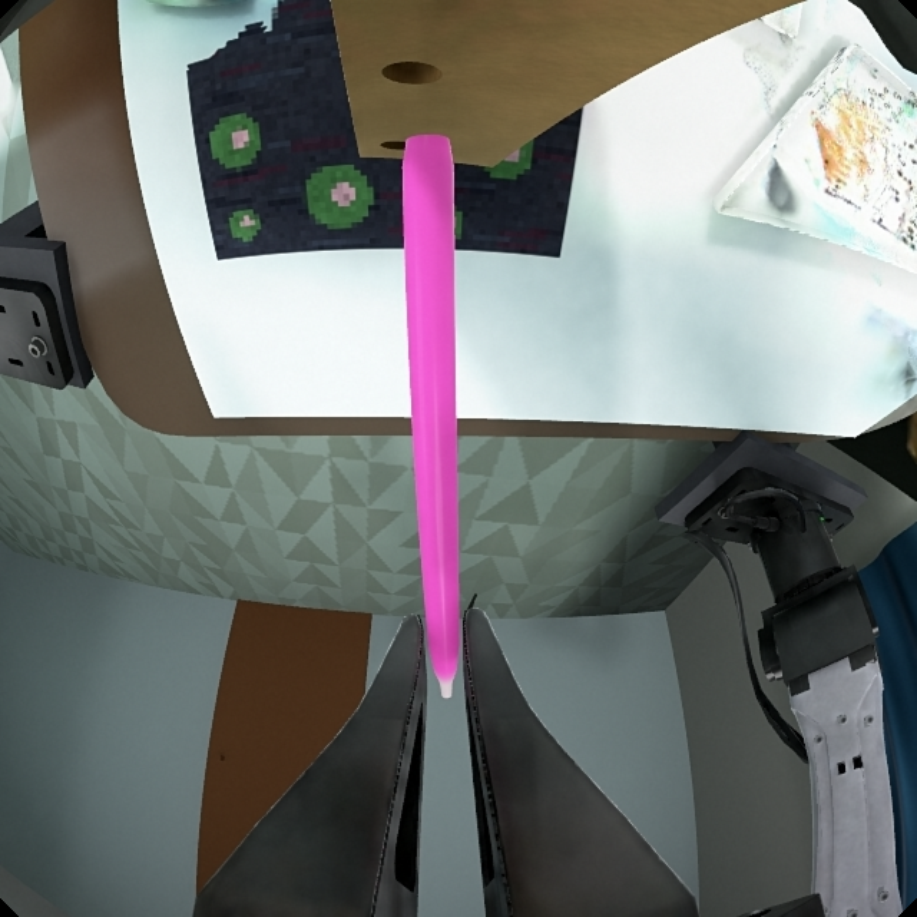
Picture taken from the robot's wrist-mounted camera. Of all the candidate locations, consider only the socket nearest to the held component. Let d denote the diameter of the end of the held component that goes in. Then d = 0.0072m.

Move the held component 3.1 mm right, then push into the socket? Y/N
No. That move goes the wrong way. Swing the held component's back end 5° left, pivoting on its leading end. Shift the held component 3.1 mm left. Then guide it straight in.
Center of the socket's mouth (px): [412, 73]
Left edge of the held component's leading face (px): [404, 140]
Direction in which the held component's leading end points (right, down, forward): [-0.01, -0.89, -0.46]
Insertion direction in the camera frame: [0.08, -0.90, -0.43]
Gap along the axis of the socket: 11.1 mm
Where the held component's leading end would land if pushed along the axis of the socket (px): [434, 74]
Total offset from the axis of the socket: 3.1 mm
